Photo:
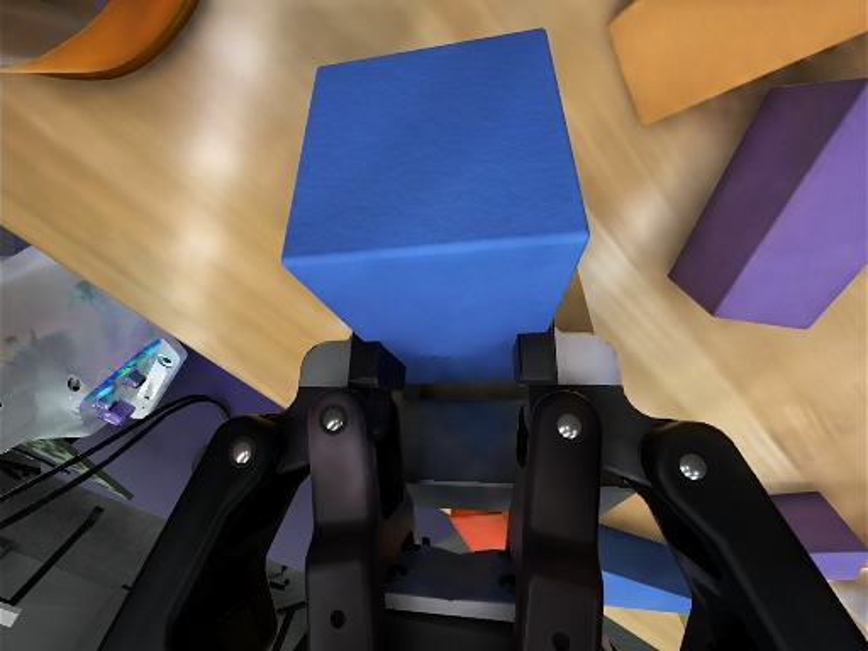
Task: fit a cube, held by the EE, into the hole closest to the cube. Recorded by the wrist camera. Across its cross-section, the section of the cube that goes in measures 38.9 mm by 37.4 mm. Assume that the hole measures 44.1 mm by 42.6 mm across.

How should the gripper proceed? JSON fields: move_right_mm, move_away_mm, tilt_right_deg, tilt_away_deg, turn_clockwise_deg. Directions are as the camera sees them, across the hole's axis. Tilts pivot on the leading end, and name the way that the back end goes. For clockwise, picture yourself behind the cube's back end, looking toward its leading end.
{"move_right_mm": 0.9, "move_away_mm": -2.4, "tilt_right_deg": 1, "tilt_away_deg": 15, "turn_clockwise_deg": 2}
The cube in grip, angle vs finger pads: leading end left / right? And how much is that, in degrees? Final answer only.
1° right
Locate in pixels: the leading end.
(462, 327)
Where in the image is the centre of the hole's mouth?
(467, 341)
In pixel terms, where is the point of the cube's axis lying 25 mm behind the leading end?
(455, 294)
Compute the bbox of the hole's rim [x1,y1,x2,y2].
[401, 291, 537, 400]
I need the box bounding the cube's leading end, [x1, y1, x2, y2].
[408, 273, 523, 385]
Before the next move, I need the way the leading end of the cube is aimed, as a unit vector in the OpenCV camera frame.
[0.15, 0.36, 0.92]
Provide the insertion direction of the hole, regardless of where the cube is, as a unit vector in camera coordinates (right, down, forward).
[0.17, 0.59, 0.79]
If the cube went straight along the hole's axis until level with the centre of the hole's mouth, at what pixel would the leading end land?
(464, 336)
